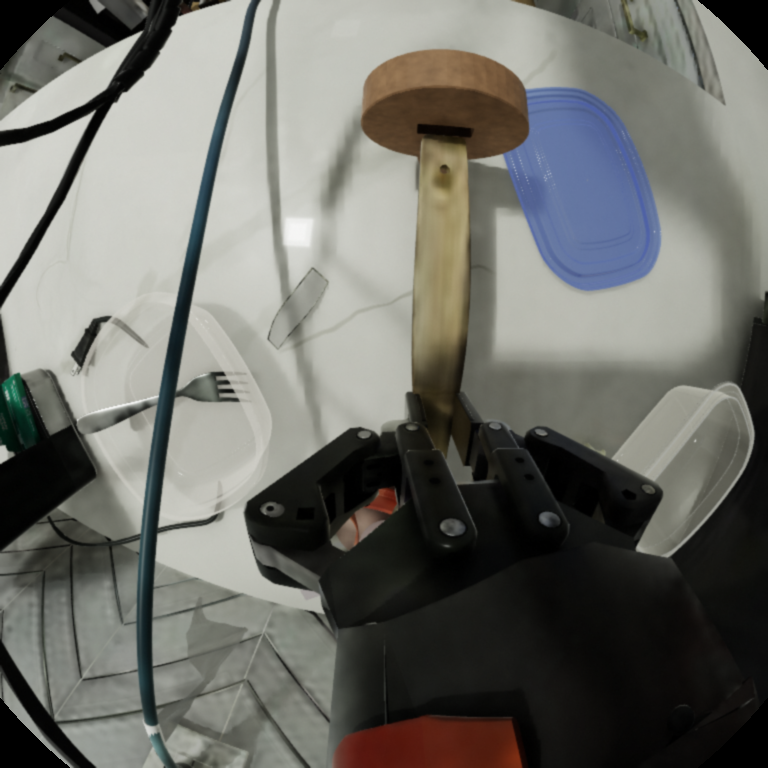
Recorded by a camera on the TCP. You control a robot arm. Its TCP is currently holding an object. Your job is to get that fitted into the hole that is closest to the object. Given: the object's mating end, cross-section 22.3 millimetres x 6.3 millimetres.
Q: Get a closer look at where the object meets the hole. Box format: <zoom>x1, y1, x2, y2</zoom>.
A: <zoom>350, 70, 570, 290</zoom>
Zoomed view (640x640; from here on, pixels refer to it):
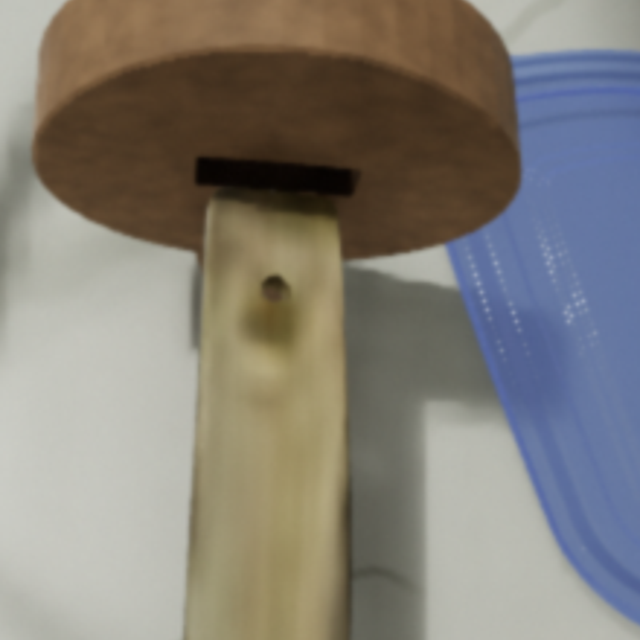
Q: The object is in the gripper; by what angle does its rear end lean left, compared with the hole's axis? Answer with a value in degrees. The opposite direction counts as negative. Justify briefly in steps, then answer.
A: Leading end at x=273, y=196
50 mm back along its center line: x=261, y=467
If it were straight, that would be at x=268, y=468
The difference has a component of 7.0 px left
At about 6.2 px/mm, that's 7.0 / 6.2 = 1.1 mm
Its rear end leans asin(1.1 / 50) = 1° that way, so its leading end points right
=> 1
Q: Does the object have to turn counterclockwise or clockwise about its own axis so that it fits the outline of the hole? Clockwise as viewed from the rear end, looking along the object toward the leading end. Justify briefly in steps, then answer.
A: Across its leading end, its midline runs from x=214, y=189 to x=331, y=205
Matched to the hole, that would run from x=213, y=191 to x=332, y=202
So it's rolled about 5° clockwise
=> Counterclockwise
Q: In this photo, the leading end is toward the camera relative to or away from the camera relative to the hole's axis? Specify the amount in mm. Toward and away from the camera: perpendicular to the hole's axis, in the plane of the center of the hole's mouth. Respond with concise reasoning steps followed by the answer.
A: Leading end at x=273, y=196, hole at x=276, y=176
Gap along the axis ≈ 2.1 mm
Pushed straight in, it lands at x=273, y=185
Its miss has a component of 9.8 px away from the camera
Scale that way ≈ 2.53 px/mm
Offset = 9.8 / 2.53 = 3.9 mm
=> Away, 3.9 mm
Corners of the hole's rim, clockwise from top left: x=195, y=156, x=362, y=170, x=352, y=197, x=194, y=184
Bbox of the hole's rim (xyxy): [194, 156, 362, 197]
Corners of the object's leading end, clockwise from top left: x=216, y=181, x=335, y=197, x=326, y=212, x=211, y=196
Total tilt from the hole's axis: 1°
